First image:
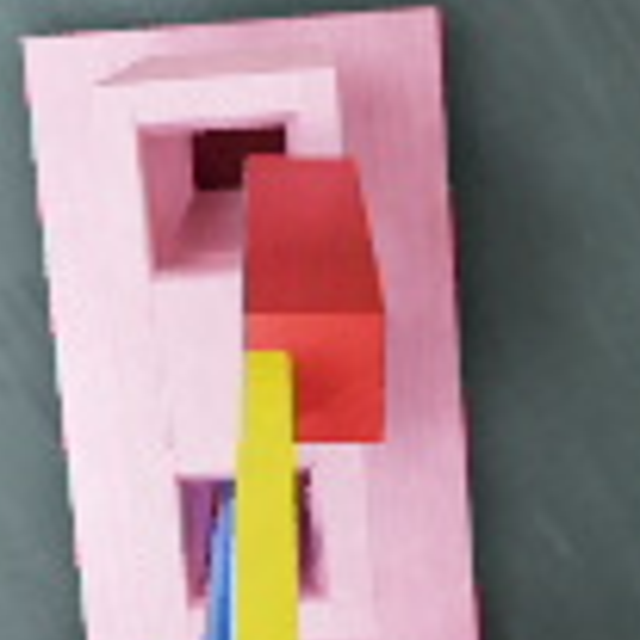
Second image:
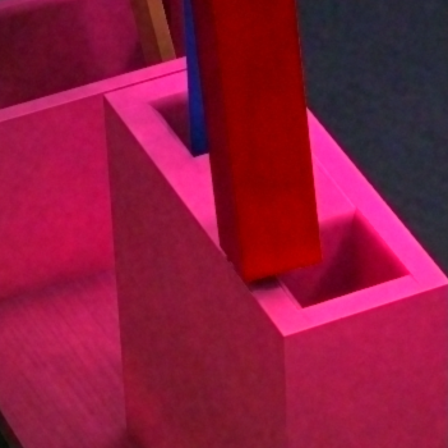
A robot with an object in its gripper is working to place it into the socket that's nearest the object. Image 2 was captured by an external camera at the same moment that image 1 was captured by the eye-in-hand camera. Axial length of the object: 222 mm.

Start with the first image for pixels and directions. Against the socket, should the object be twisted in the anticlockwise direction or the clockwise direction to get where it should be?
anticlockwise

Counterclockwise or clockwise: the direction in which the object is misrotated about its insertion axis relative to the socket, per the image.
clockwise

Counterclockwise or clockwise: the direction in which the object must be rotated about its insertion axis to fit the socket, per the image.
counterclockwise

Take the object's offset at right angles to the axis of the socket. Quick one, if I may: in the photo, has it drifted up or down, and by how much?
Down, 1.0 mm

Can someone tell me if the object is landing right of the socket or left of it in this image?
It's landing right of it.

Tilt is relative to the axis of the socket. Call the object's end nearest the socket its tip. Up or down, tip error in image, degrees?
Up 9°
